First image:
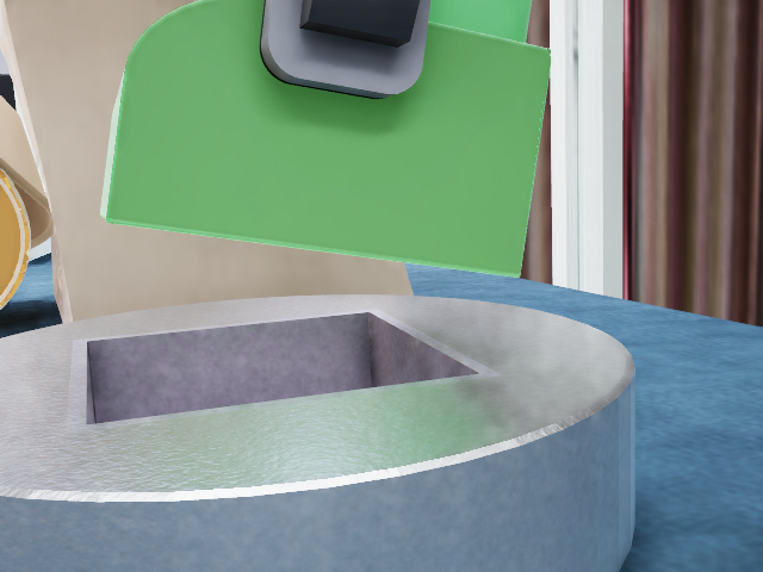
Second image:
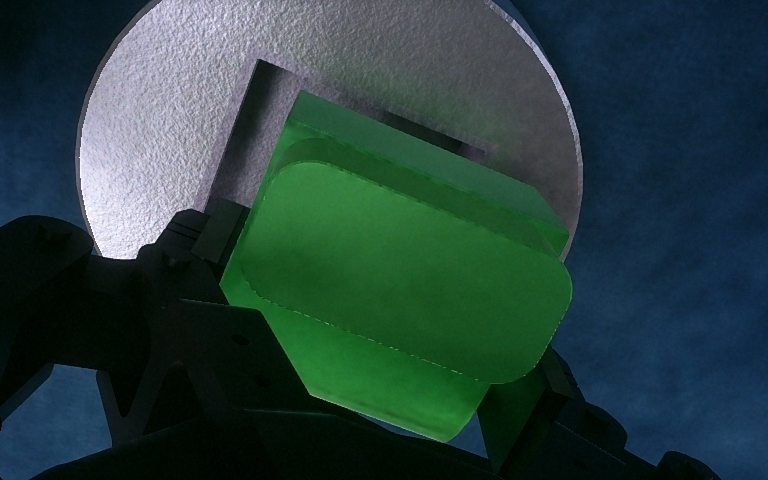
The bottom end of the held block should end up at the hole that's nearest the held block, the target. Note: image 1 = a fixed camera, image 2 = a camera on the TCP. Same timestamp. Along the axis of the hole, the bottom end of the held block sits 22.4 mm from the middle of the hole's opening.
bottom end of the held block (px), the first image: (284, 243)
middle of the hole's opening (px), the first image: (260, 355)
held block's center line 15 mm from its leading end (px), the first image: (295, 159)
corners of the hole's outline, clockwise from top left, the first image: (86, 341), (369, 312), (480, 373), (86, 424)
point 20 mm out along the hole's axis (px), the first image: (253, 252)
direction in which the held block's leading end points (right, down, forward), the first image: [-0.14, 0.99, 0.05]
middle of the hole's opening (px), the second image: (329, 205)
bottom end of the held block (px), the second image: (370, 251)
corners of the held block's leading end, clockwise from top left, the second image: (300, 88), (536, 187), (432, 394), (211, 312)
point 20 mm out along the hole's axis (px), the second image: (324, 243)
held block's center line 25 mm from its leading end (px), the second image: (372, 289)
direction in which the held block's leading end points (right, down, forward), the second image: [-0.03, -0.33, 0.95]
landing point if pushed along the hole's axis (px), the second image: (372, 208)
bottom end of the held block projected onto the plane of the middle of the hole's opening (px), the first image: (292, 366)
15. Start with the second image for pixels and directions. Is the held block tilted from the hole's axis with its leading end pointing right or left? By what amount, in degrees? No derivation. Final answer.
1 degree left
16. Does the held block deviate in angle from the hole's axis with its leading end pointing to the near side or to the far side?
far side
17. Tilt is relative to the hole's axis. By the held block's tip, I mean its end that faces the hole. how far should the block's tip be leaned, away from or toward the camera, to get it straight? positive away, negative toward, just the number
-12°
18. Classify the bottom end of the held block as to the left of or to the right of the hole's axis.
right
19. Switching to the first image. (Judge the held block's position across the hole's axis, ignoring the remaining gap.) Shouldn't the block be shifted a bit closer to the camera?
No
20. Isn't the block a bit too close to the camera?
Yes
